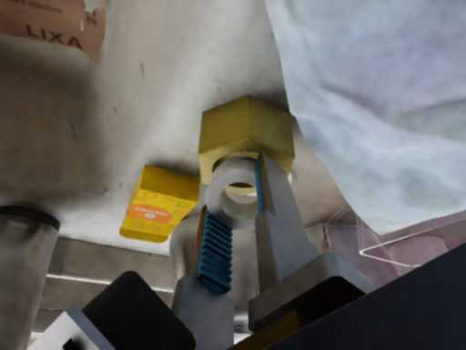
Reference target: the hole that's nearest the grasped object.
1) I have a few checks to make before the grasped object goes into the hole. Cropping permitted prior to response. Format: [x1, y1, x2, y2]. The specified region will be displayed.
[170, 120, 300, 250]
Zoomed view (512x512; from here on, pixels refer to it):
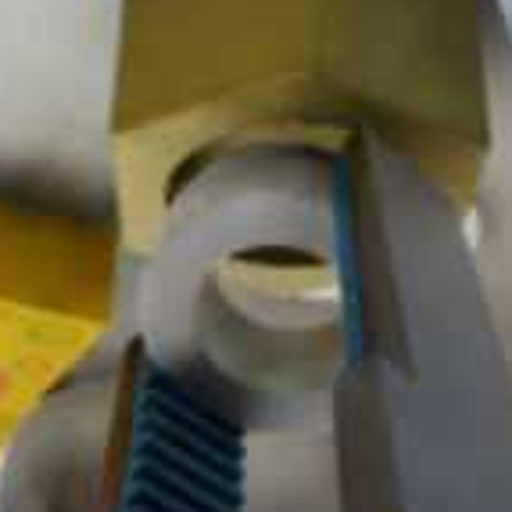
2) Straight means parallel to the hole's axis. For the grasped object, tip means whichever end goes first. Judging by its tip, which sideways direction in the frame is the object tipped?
Right
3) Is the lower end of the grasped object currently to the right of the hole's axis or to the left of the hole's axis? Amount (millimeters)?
Left, 0.6 mm
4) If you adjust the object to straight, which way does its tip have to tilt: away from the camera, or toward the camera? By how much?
Toward the camera, 31 degrees
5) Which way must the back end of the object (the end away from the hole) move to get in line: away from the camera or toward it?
Away from the camera
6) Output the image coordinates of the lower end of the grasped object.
[289, 262]
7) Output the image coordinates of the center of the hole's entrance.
[294, 202]
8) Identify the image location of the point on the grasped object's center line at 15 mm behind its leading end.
[278, 319]
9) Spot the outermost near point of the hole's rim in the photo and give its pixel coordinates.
[294, 124]
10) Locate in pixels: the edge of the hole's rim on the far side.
[293, 267]
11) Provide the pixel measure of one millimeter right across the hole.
6.9
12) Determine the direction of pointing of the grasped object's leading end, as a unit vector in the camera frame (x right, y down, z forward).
[0.13, -0.45, 0.88]
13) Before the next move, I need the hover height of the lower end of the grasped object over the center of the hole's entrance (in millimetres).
9.7 mm
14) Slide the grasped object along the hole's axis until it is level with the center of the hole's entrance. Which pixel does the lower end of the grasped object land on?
[289, 203]
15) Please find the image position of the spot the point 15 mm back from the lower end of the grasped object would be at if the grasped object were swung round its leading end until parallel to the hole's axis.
[289, 360]
